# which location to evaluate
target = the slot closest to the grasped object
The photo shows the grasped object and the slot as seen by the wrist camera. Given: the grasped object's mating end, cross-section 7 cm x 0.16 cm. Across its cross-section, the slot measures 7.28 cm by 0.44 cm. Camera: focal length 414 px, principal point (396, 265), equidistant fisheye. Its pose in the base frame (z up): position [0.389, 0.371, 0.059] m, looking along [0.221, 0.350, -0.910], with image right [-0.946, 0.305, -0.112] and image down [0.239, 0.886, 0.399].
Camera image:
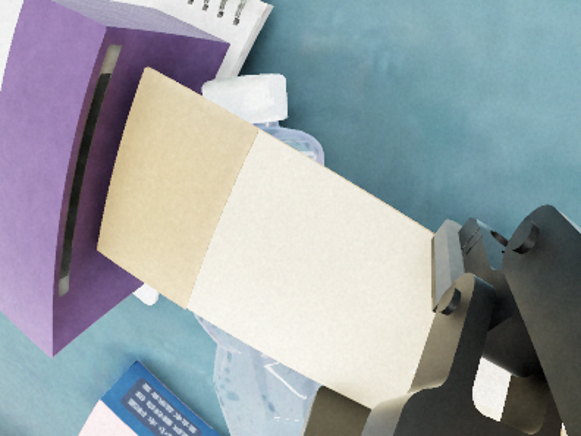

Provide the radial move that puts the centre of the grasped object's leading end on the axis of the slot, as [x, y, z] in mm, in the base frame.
[4.0, 3.5, 13.2]

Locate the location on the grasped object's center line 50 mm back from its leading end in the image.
(235, 245)

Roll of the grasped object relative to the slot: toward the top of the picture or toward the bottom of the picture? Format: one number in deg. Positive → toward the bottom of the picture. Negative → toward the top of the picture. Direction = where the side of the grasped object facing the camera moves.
3

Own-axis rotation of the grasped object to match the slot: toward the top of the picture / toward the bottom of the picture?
Up

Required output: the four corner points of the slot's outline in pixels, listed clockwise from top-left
(100, 73), (111, 73), (68, 274), (60, 279)

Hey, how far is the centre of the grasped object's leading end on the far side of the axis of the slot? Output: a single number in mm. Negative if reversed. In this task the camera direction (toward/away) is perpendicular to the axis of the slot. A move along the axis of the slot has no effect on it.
8

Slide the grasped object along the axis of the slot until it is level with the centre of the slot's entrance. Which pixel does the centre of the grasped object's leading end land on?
(107, 162)

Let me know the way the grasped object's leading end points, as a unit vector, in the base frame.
[0.62, -0.78, 0.07]

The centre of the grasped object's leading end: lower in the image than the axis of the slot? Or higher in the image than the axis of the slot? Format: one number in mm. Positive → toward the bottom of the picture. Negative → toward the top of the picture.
-12

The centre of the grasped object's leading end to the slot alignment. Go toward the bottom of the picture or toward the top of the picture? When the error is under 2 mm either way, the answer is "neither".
Down

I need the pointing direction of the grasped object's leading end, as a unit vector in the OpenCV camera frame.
[-0.84, -0.51, -0.20]

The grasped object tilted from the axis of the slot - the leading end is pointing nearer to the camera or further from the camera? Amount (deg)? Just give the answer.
Nearer, 5°

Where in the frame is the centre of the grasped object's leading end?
(114, 166)

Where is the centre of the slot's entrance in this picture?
(76, 187)
